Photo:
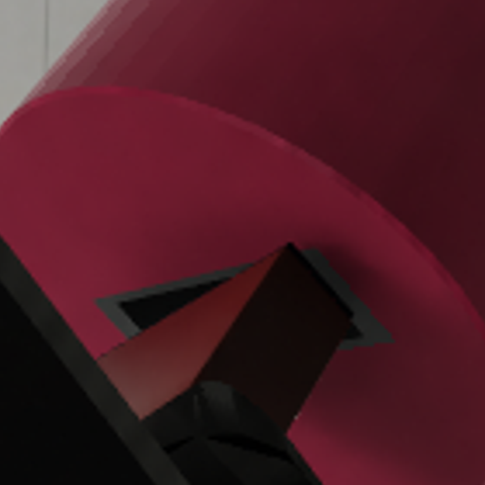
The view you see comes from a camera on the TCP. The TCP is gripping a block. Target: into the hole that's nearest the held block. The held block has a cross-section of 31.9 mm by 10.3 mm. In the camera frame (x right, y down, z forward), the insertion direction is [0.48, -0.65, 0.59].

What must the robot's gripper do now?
Swing the block's rear end 16 degrees to the far side, pivoting on its leading end. Turn it 7 degrees clockwise, as seen from its rear end. Shift the block 7 mm to the far side. Then guide it straight in.
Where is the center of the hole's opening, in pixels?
(234, 319)
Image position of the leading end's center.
(220, 336)
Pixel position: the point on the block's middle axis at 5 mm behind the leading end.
(200, 365)
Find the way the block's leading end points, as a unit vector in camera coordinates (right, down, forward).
[0.38, -0.49, 0.79]
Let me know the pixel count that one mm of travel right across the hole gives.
9.2
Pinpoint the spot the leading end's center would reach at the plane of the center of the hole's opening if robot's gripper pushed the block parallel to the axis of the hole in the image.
(252, 288)
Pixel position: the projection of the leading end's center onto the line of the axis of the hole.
(202, 366)
